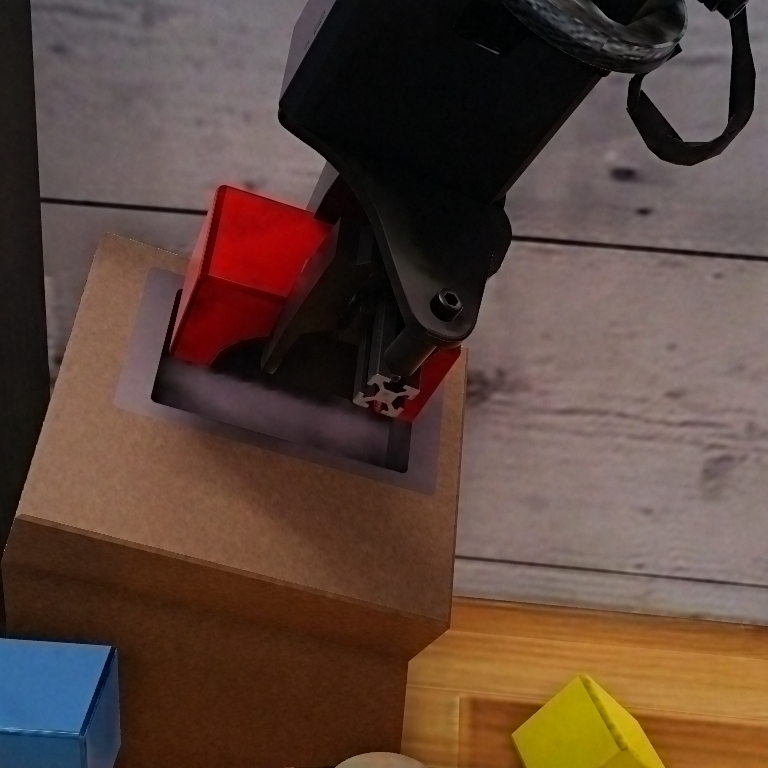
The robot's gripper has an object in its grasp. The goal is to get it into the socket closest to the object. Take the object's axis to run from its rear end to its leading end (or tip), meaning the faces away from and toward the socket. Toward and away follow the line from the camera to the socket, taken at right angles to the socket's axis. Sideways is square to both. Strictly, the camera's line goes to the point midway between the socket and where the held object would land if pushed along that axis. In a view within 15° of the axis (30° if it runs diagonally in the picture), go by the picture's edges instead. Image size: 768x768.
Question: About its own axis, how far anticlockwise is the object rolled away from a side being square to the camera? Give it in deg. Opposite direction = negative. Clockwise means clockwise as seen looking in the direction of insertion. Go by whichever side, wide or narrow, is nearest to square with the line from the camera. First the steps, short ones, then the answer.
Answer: Across its leading end, its midline runs from (178, 307) to (416, 376)
Square to the camera, that would run from (188, 283) to (411, 400)
So it's rolled about 15° anticlockwise
Answer: 15

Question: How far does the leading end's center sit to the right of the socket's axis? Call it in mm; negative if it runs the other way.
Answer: -3.1

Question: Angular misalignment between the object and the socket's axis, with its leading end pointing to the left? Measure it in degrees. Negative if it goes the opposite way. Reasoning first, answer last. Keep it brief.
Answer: Leading end at (300, 342)
10 mm back along its center line: (313, 318)
If it were straight, that would be at (314, 320)
The difference has a component of 1.8 px to the left
At about 4.27 px/mm, that's 1.8 / 4.27 = 0.4 mm
Its rear end leans asin(0.4 / 10) = 2° that way, so its leading end points to the right
Answer: -2

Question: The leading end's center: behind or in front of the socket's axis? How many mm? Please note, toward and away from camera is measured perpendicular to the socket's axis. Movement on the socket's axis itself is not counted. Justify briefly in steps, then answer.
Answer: Leading end at (300, 342), socket at (291, 380)
Gap along the axis ≈ 13.3 mm
Pushed straight in, it lands at (283, 370)
Its miss has a component of 4.5 px away from the viewer
Scale that way ≈ 3.24 px/mm
Offset = 4.5 / 3.24 = 1.4 mm
Answer: Behind, 1.4 mm

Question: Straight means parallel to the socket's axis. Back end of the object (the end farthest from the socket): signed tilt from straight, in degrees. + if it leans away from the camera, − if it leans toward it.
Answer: 3°

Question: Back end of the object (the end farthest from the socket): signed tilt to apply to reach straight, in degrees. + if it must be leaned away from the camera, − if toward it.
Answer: -3°
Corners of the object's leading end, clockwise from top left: (188, 262), (419, 331), (414, 423), (167, 355)
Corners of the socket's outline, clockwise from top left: (177, 287), (417, 362), (407, 474), (149, 400)
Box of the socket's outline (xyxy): [149, 287, 417, 474]
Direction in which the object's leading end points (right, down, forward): [-0.36, 0.55, 0.75]
